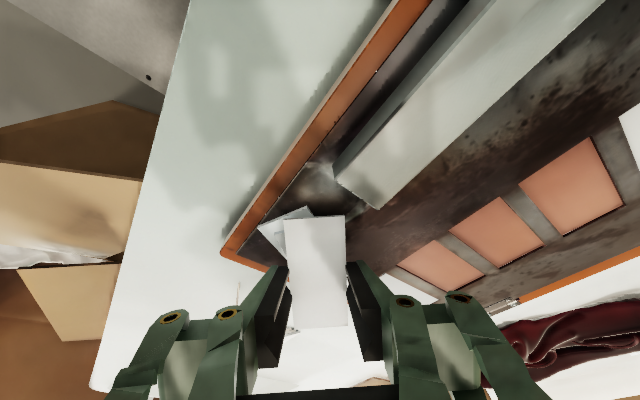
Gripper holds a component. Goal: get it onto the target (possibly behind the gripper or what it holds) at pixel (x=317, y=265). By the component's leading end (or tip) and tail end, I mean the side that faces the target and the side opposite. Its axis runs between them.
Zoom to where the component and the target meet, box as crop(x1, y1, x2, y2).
crop(180, 100, 430, 350)
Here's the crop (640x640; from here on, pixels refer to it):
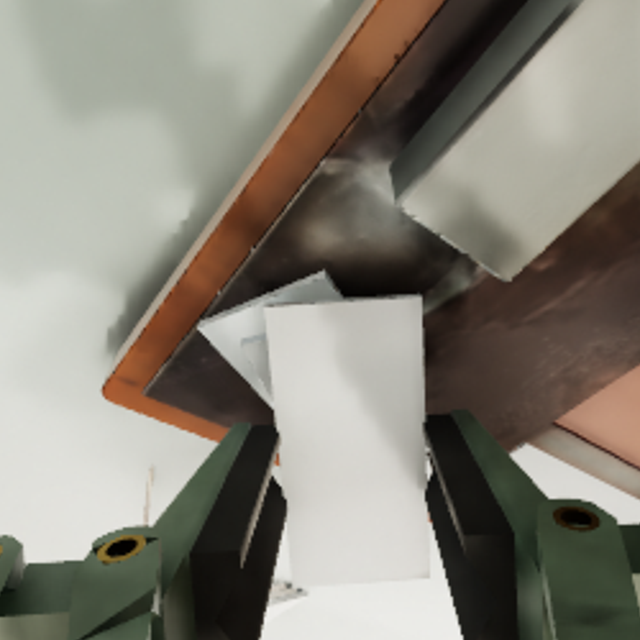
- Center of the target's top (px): [350, 423]
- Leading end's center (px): [352, 446]
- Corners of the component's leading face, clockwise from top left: [265, 303], [420, 293], [429, 571], [293, 581]
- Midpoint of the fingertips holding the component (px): [354, 462]
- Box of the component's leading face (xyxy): [265, 293, 429, 581]
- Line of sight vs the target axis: 54°
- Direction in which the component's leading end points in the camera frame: [-0.03, -0.22, 0.97]
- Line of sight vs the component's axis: 33°
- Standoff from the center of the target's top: 15.9 mm
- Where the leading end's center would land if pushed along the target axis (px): [351, 394]
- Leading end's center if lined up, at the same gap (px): [352, 475]
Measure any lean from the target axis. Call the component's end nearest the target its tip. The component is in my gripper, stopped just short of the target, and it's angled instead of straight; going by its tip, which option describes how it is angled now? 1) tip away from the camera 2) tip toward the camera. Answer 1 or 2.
1
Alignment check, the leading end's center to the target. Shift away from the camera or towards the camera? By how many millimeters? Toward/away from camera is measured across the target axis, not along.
12.4 mm away
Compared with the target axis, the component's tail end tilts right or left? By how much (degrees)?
0°
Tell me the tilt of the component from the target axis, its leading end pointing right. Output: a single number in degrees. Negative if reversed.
0
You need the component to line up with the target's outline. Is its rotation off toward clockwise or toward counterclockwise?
It's off toward clockwise.
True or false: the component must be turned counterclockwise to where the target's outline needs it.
True
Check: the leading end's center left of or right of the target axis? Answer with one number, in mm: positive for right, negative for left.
+0.4
